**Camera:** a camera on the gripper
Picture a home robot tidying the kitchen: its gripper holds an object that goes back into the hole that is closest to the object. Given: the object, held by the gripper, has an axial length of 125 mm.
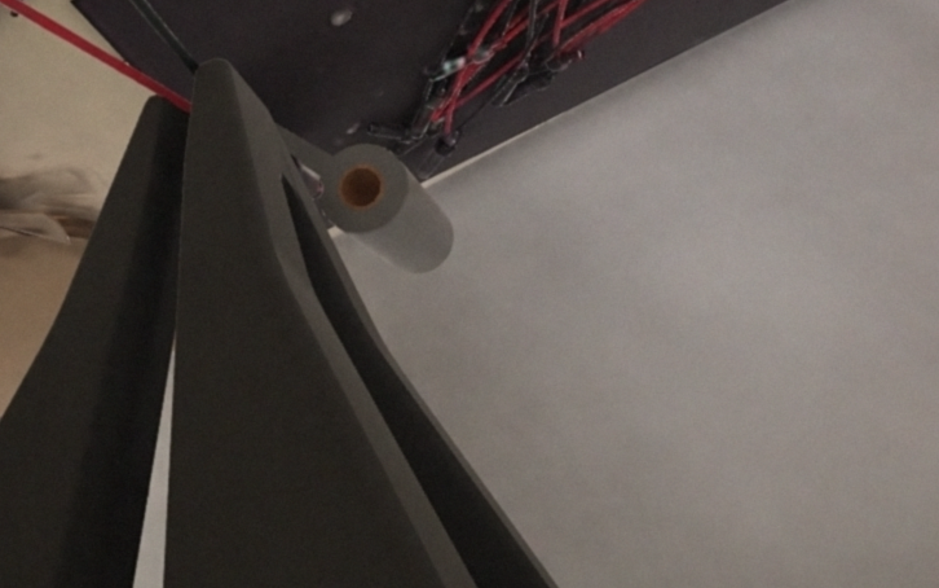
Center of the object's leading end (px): (315, 190)
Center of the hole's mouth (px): (360, 187)
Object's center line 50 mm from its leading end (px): (147, 78)
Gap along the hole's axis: 11.2 mm
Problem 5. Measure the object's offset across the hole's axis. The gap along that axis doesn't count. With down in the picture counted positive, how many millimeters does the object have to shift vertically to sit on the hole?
-3.2 mm
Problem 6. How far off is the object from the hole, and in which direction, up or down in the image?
3.2 mm down
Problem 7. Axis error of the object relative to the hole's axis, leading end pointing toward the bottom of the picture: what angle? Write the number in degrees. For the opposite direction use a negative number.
-1
